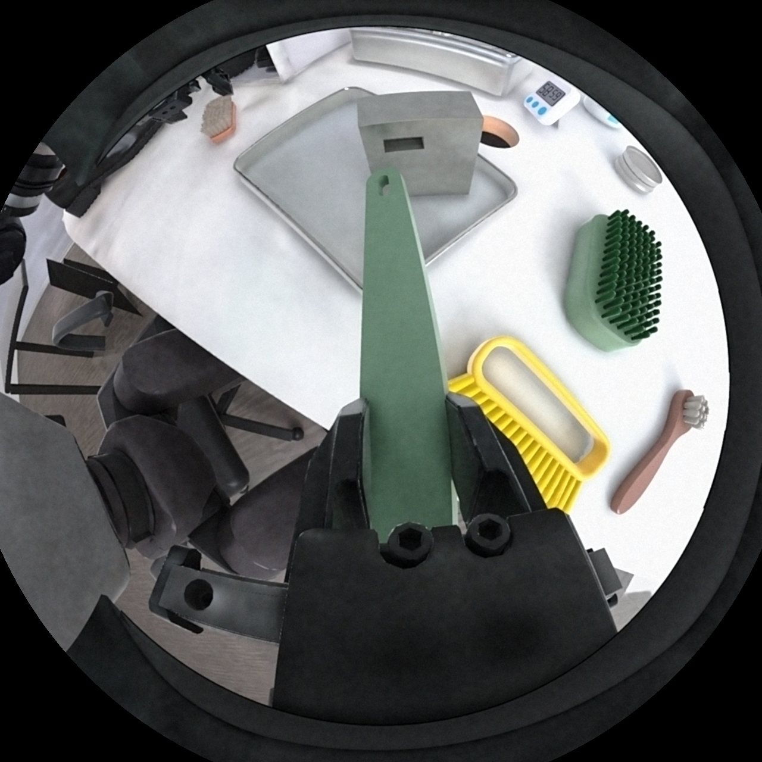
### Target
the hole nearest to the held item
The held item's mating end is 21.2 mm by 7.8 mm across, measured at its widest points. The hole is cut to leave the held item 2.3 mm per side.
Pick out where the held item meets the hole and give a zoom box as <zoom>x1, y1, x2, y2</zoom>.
<zoom>240, 130, 430, 320</zoom>
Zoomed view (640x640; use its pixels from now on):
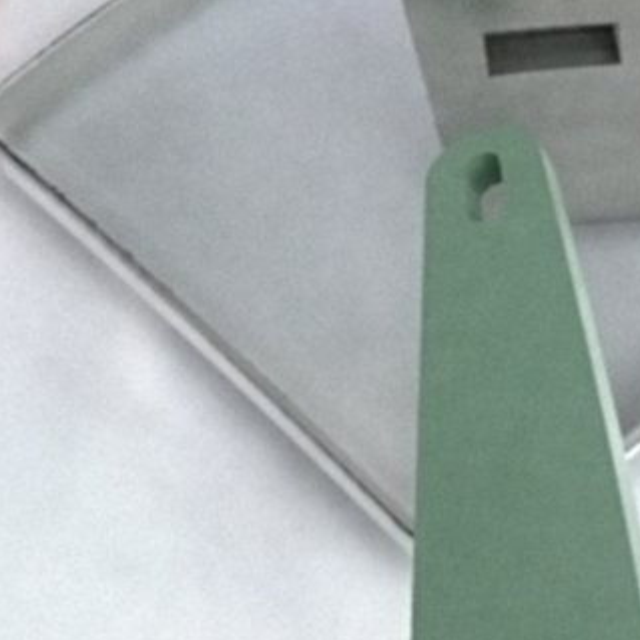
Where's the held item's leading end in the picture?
(486, 146)
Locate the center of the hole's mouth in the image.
(552, 48)
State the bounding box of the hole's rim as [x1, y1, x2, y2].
[479, 21, 621, 77]
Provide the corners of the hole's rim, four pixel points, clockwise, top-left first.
(479, 33), (620, 21), (621, 65), (488, 77)
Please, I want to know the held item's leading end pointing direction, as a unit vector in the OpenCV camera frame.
[-0.05, -0.96, 0.26]
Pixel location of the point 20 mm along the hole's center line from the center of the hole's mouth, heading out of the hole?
(563, 116)
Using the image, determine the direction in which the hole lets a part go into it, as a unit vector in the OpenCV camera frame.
[-0.06, -1.00, 0.04]
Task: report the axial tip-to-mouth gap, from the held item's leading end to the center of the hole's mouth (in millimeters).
22 mm
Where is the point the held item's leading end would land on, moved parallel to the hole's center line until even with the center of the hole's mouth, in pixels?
(479, 71)
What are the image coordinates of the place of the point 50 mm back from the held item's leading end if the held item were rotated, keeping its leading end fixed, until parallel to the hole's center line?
(507, 367)
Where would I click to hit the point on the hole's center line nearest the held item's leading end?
(564, 123)
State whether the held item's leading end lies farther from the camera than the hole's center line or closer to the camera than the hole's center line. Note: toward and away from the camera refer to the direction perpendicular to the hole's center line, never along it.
farther
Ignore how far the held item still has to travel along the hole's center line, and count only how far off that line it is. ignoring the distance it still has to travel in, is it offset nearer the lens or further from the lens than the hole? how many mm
further from the lens, 4 mm
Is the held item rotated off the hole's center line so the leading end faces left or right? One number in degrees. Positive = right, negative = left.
-1
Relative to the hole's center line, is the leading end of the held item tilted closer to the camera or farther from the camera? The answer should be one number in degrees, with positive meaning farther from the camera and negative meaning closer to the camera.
13
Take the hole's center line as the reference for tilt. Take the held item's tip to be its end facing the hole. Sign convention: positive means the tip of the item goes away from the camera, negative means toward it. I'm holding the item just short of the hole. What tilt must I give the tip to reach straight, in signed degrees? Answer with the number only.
-13
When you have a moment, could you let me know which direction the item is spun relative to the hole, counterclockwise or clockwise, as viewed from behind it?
Counterclockwise
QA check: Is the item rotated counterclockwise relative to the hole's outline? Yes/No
Yes
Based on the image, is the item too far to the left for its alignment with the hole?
Yes
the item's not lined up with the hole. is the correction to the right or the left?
to the right
